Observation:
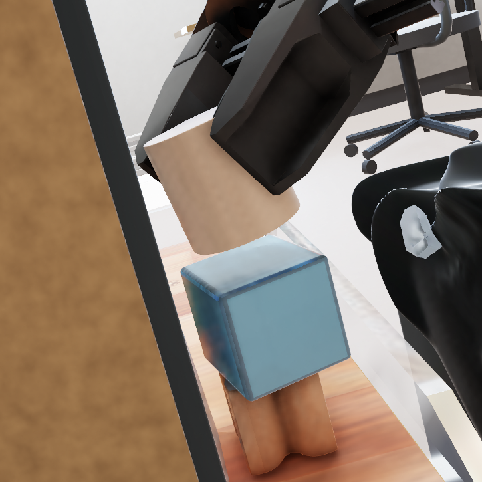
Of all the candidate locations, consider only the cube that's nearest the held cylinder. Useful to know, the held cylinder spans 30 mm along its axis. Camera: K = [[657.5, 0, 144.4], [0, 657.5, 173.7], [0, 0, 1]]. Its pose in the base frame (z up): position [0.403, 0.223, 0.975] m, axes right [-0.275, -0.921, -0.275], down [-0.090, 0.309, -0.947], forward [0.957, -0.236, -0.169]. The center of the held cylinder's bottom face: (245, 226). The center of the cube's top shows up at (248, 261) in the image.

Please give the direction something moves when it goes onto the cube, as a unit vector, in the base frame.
[0.00, 0.00, -1.00]
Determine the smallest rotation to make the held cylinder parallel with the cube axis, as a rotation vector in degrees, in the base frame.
[9, -5, 0]
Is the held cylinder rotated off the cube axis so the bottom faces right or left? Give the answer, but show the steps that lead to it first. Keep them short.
Bottom at (245, 226)
20 mm back along its center line: (212, 155)
If it were straight, that would be at (225, 151)
The difference has a component of 13.9 px left
At about 4.05 px/mm, that's 13.9 / 4.05 = 3.4 mm
Its top leans asin(3.4 / 20) = 10° that way, so its bottom points right
Answer: right
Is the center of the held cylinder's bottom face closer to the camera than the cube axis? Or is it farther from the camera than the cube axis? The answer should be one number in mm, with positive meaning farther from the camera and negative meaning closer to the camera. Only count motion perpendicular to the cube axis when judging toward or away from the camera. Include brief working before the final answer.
Bottom at (245, 226), cube at (248, 261)
Gap along the axis ≈ 10.3 mm
Pushed straight on, it lands at (256, 264)
Its miss has a component of 4.9 px closer to the camera
Scale that way ≈ 1.31 px/mm
Offset = 4.9 / 1.31 = 3.7 mm
Answer: -3.7
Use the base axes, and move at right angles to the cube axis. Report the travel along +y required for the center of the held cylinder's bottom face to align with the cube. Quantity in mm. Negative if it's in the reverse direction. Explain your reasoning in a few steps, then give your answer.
Move right ≈ -1.7 mm, along [-0.36, -0.93, 0.00]
Move farther from the camera ≈ 3.8 mm, along [0.93, -0.36, 0.00]
y: -1.7 × -0.93 + 3.8 × -0.36 = 0.2 mm
Answer: 0.2
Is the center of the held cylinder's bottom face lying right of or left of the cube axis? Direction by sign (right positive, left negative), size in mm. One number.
1.7
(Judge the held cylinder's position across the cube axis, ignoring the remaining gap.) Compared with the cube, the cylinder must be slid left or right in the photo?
Left
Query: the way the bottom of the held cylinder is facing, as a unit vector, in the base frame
[-0.09, -0.15, -0.98]
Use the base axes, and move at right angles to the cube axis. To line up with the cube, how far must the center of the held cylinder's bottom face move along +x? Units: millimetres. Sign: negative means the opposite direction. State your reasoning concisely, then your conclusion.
Move right ≈ -1.7 mm, along [-0.36, -0.93, 0.00]
Move farther from the camera ≈ 3.8 mm, along [0.93, -0.36, 0.00]
x: -1.7 × -0.36 + 3.8 × 0.93 = 4.1 mm
Answer: 4.1
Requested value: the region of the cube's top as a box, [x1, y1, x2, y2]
[177, 232, 329, 297]
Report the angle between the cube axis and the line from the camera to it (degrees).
71 degrees
